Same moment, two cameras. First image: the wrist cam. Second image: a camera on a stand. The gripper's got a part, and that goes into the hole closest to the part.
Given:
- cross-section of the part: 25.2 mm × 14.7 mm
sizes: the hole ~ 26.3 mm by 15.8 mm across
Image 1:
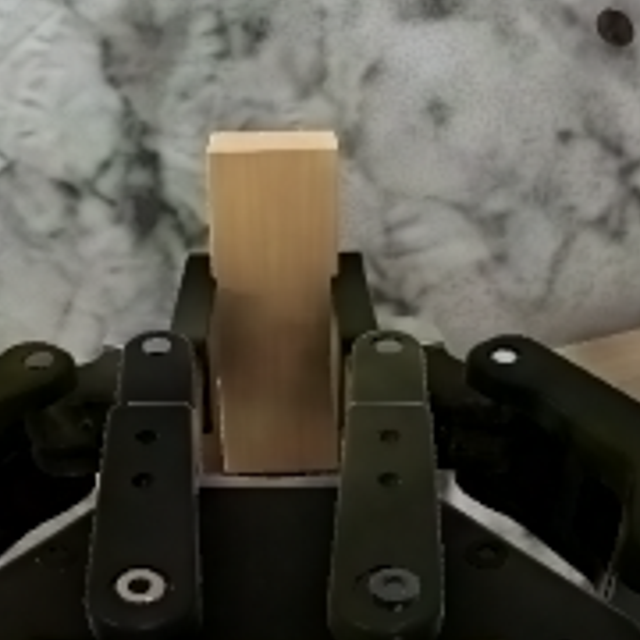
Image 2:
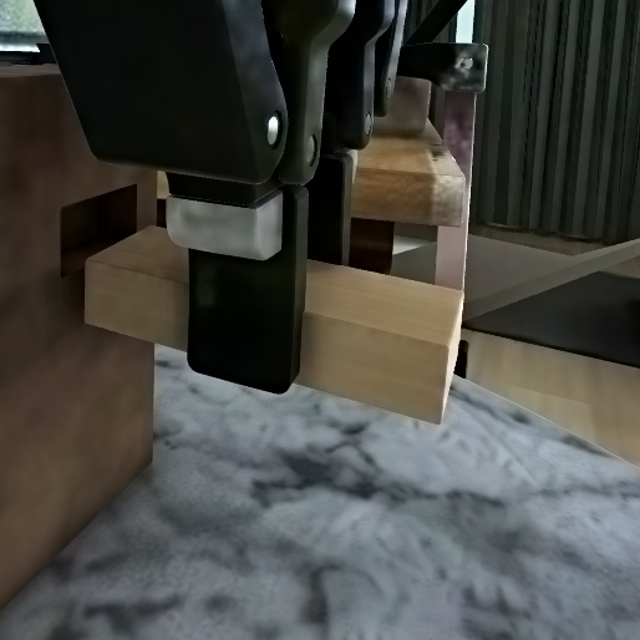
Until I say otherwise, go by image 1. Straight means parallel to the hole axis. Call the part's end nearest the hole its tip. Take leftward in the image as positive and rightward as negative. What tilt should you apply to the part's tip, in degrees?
3°

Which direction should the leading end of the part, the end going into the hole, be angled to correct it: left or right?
left

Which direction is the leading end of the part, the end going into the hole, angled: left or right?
right

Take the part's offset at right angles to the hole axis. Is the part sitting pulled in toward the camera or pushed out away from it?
Pushed out away from the camera, 9 mm.

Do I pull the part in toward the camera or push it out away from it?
Pull it in toward the camera, 9 mm.

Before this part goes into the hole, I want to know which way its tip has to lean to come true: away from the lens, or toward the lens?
Away from the lens
